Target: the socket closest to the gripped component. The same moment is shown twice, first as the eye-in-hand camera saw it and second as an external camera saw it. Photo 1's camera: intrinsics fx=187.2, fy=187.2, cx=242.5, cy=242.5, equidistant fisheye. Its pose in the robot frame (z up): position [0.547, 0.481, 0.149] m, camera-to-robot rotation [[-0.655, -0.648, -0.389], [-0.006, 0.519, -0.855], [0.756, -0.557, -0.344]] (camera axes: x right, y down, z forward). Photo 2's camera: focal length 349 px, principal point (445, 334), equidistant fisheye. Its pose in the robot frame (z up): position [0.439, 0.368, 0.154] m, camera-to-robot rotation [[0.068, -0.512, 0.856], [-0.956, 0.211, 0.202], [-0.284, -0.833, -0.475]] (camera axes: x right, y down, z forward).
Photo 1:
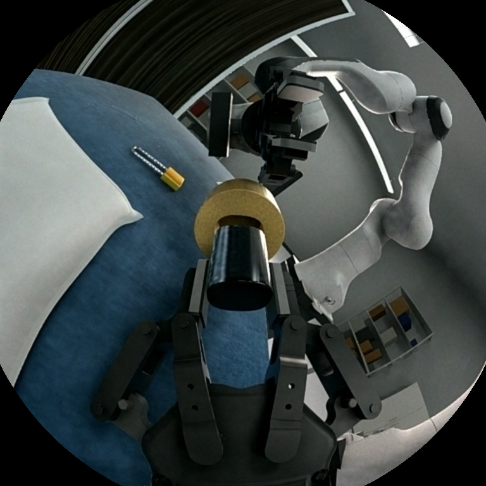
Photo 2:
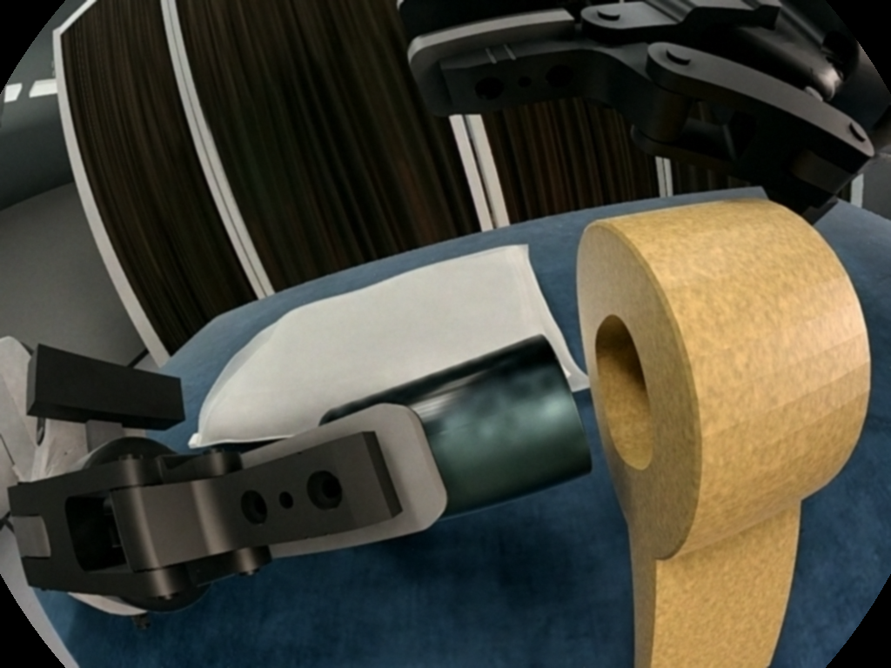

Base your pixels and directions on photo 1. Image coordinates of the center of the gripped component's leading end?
(239, 242)

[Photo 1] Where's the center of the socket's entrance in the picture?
(239, 234)

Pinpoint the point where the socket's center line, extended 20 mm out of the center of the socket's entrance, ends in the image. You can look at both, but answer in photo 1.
(238, 247)

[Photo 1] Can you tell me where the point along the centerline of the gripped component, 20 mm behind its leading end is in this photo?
(239, 261)

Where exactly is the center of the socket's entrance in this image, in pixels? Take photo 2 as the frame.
(619, 393)

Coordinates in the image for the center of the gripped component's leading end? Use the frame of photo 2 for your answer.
(562, 404)

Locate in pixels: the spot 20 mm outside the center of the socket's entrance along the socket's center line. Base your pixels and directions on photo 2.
(533, 412)

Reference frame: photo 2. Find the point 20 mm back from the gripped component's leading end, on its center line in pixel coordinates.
(477, 434)

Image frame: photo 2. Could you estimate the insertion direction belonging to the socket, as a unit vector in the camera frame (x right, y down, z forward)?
[0.96, -0.21, -0.20]

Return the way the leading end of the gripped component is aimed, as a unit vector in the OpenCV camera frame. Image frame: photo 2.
[0.93, -0.34, -0.13]

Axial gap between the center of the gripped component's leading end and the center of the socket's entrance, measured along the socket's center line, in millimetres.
13.3 mm

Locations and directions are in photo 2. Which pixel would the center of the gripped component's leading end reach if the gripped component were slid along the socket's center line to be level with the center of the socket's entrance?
(619, 391)

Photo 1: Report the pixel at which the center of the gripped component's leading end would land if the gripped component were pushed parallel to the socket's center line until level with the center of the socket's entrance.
(239, 233)

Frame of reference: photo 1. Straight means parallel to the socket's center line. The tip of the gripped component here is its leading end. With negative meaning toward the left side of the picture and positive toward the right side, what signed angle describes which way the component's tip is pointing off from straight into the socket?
-2°

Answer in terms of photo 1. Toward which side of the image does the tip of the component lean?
Left

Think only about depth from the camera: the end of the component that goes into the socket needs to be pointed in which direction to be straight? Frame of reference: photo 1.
Away from the camera

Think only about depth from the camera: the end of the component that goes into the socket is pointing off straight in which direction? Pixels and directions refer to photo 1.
Toward the camera

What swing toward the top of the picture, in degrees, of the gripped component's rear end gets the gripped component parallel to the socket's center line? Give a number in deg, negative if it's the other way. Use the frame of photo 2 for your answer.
9

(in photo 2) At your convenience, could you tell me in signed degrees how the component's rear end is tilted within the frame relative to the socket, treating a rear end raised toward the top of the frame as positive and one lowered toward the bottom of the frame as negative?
-9°
